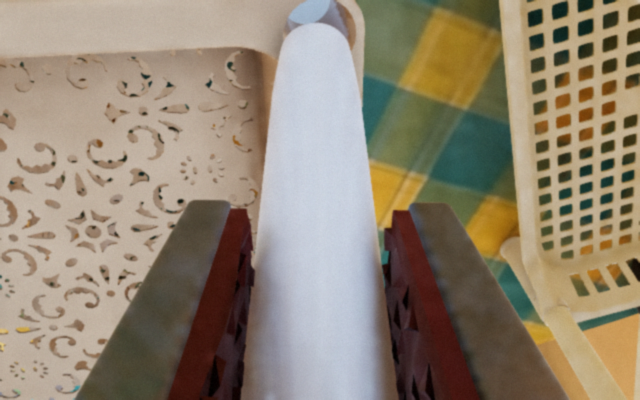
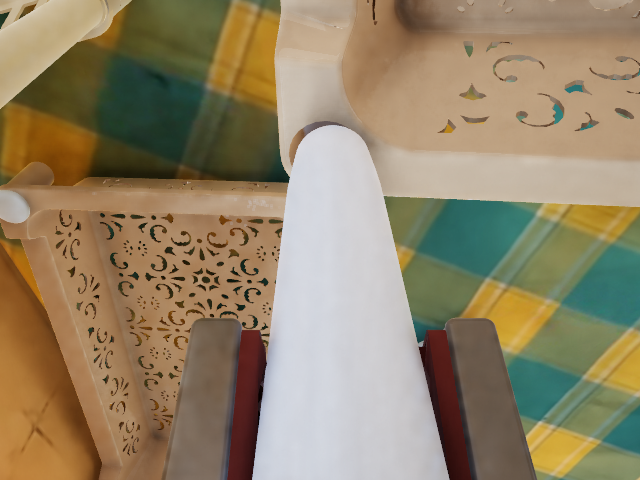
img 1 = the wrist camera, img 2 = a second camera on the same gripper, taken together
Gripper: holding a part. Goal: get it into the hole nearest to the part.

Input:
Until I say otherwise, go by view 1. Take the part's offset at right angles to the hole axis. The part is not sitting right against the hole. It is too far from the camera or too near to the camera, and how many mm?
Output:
Too far from the camera, by 1.6 mm.
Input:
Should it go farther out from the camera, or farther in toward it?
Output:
Farther in toward the camera, 1.6 mm.
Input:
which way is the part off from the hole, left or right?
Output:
left
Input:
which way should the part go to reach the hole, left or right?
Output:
right
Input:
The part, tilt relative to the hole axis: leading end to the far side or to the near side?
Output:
near side
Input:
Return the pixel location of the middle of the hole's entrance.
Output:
(319, 35)
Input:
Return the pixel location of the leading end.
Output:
(315, 55)
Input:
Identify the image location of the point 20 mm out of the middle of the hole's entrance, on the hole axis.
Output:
(332, 68)
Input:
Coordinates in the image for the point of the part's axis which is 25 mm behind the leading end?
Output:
(316, 120)
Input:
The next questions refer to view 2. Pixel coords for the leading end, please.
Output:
(332, 160)
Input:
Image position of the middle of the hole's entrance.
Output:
(327, 156)
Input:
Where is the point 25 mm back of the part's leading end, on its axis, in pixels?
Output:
(335, 213)
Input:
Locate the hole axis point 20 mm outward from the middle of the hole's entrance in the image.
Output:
(316, 206)
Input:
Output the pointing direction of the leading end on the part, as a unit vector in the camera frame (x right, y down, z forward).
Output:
[0.00, -0.46, 0.89]
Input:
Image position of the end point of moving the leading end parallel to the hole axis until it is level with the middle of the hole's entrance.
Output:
(335, 146)
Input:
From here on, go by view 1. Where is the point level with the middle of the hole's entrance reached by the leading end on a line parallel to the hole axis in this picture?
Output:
(312, 45)
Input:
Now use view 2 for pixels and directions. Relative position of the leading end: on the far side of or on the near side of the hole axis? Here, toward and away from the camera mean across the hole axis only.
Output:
near side
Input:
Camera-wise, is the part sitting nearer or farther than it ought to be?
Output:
nearer
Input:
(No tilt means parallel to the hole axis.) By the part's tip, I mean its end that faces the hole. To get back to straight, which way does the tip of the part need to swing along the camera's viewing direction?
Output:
Toward the camera
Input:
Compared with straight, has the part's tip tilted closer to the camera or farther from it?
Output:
Farther from the camera.
